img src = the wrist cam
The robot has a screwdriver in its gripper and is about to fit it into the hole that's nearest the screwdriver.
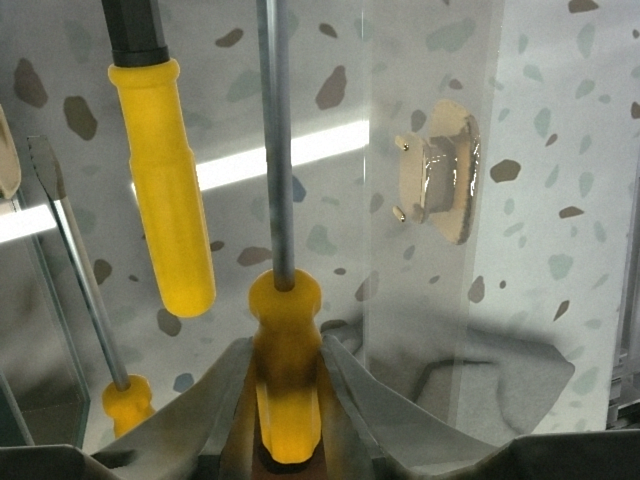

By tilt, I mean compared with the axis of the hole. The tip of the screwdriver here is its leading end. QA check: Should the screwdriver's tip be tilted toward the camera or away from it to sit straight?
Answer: The tip should be tilted 11.2° toward the camera.
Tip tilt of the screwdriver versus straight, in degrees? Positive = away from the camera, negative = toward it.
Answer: +11.2°
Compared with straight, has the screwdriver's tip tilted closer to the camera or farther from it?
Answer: Farther from the camera.
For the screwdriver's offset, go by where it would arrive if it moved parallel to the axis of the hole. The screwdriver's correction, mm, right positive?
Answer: -1.8 mm
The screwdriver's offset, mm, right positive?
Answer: 1.8 mm
